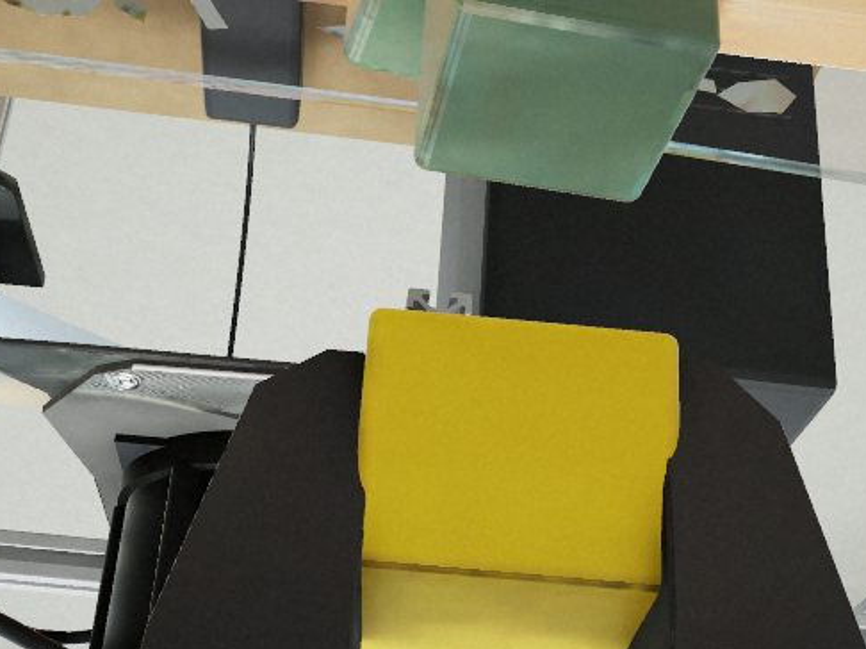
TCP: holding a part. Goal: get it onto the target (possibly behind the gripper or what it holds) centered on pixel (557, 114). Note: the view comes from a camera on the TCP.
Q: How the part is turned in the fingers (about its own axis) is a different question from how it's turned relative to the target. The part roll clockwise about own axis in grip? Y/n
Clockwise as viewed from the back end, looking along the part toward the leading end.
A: yes
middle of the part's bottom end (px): x=509, y=387
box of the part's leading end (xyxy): [363, 302, 682, 457]
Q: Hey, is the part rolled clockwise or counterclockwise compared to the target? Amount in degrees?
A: counterclockwise, 6.3°
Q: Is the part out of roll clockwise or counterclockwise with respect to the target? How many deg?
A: counterclockwise, 6.3°
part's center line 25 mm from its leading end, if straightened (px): x=499, y=615
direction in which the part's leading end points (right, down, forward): [0.07, -0.90, 0.44]
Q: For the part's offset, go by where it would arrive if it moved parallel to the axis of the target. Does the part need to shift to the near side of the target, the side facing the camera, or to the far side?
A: near
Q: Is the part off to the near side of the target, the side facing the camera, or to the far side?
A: far
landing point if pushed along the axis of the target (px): x=519, y=134
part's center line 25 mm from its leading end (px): x=498, y=615
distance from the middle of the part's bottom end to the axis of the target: 5.5 mm
